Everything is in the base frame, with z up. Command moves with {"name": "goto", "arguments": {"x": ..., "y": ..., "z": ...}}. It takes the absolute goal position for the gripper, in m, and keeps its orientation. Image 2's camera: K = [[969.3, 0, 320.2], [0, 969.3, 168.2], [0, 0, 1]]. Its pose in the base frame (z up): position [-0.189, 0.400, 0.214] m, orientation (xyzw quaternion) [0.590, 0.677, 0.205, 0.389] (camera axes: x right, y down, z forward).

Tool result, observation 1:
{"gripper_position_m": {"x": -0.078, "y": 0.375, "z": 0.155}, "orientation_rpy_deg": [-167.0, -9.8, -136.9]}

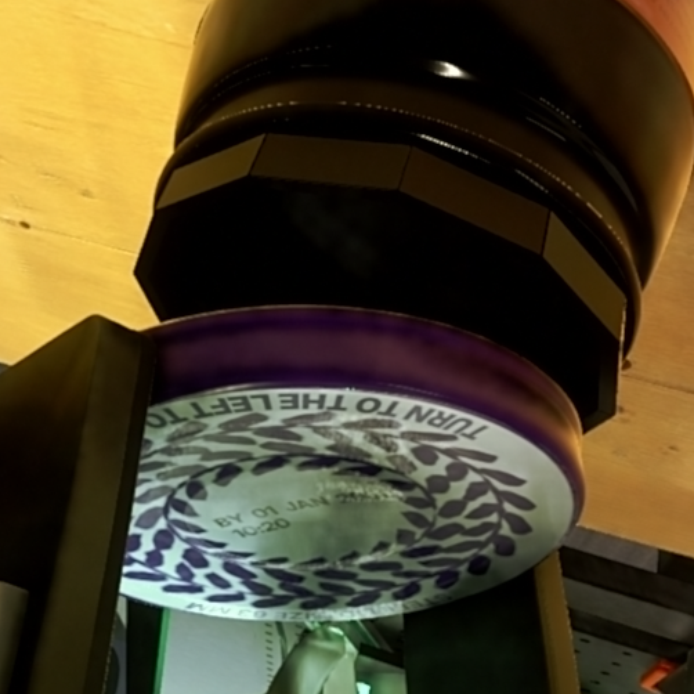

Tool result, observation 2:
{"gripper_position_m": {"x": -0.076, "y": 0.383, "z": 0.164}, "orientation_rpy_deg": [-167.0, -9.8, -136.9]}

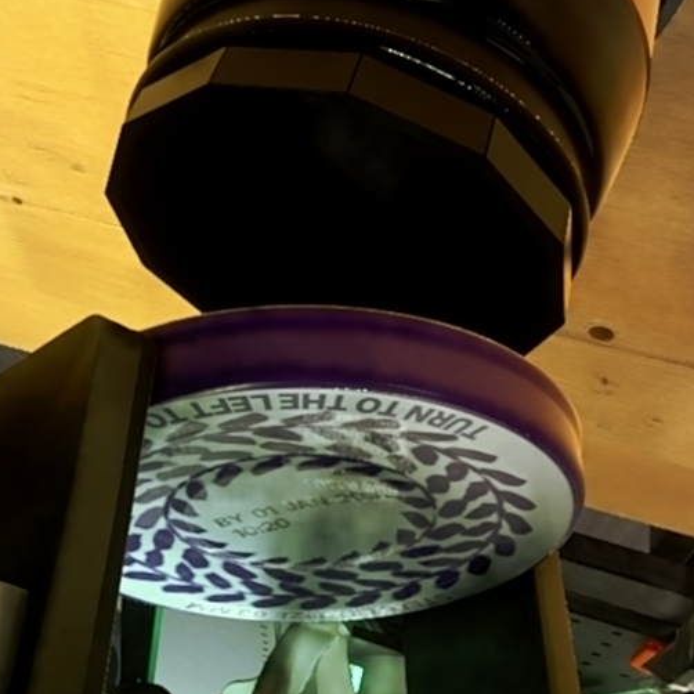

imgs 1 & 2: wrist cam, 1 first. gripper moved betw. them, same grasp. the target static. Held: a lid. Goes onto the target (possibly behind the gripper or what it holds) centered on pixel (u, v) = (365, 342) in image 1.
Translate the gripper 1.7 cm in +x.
{"name": "goto", "arguments": {"x": -0.059, "y": 0.383, "z": 0.164}}
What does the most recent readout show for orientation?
[-167.0, -9.8, -136.9]
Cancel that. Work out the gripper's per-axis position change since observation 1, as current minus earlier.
{"x": 0.002, "y": 0.008, "z": 0.009}
